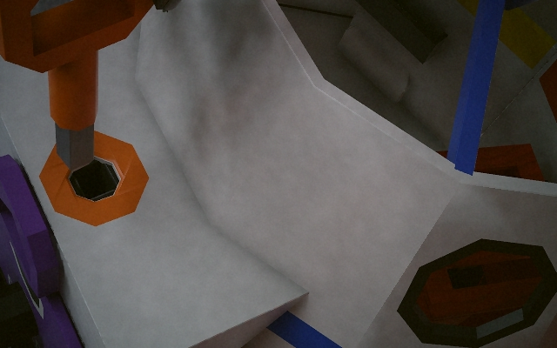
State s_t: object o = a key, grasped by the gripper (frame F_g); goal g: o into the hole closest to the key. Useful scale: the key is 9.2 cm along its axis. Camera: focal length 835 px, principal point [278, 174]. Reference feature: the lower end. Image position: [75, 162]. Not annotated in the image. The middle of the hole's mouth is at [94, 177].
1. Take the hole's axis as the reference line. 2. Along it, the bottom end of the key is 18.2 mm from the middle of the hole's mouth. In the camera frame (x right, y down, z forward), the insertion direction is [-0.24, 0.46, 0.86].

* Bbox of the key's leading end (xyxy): [59, 149, 91, 174]
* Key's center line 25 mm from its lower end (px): [74, 106]
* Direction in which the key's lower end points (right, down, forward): [-0.18, 0.60, 0.78]
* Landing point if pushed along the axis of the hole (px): [73, 189]
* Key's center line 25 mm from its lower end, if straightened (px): [78, 118]

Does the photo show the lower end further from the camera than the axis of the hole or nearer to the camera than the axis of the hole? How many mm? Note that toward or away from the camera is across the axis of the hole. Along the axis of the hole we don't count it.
4.9 mm nearer

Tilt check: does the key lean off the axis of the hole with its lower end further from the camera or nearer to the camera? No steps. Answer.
Nearer

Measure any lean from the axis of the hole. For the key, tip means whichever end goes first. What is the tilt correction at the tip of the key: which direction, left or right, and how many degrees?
Left, 3°

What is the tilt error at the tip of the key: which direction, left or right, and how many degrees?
Right, 3°
